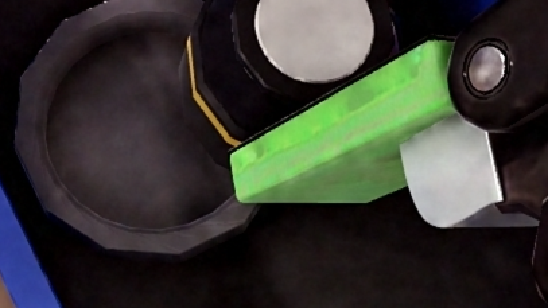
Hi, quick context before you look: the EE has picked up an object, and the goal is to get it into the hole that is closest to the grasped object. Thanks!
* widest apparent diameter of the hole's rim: 226 px
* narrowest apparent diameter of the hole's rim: 213 px
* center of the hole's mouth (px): [152, 120]
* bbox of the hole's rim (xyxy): [40, 16, 264, 229]
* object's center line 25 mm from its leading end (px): [315, 24]
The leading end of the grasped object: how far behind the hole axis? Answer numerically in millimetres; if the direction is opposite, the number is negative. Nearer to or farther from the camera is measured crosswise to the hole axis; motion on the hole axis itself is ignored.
+5.8
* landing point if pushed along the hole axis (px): [278, 95]
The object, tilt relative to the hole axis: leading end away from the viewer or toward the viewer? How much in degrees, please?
toward, 1°
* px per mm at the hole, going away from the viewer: 6.8
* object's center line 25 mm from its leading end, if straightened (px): [294, 24]
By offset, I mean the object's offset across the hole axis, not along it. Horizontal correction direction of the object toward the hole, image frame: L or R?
L
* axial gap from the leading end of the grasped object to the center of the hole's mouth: 2.2 mm
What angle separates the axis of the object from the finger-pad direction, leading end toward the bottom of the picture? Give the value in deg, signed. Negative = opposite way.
0
